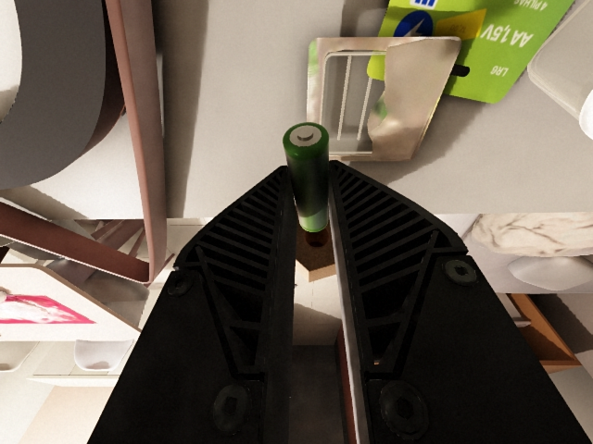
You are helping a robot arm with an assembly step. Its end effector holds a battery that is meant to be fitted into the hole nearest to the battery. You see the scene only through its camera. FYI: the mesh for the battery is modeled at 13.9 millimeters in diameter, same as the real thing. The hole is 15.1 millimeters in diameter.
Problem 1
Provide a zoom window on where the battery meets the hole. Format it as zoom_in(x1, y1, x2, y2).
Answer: zoom_in(230, 120, 400, 290)
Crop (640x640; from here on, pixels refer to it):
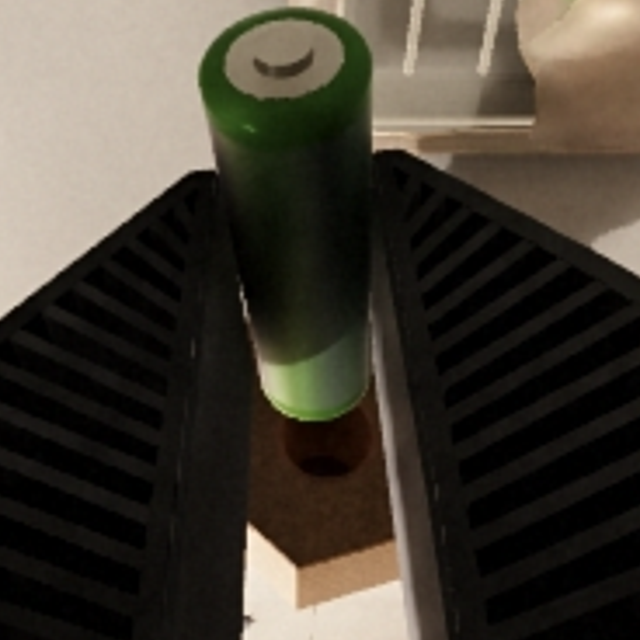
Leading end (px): x=315, y=376
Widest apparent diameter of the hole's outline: 90 px
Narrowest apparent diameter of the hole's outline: 82 px
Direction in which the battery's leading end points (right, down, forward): [0.12, 0.51, 0.85]
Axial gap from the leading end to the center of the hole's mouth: 33.7 mm
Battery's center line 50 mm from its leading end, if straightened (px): x=327, y=84
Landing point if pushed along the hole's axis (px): x=312, y=464
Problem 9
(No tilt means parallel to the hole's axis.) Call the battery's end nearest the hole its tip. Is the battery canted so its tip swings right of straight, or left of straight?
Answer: Right
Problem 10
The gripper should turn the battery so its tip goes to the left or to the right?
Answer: So the tip goes to the left.
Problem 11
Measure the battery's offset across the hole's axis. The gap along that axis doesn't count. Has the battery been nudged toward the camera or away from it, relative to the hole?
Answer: Toward it
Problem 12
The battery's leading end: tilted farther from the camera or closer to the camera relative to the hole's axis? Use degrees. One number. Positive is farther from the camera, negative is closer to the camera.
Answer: -5
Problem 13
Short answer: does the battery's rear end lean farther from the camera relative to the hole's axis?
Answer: Yes
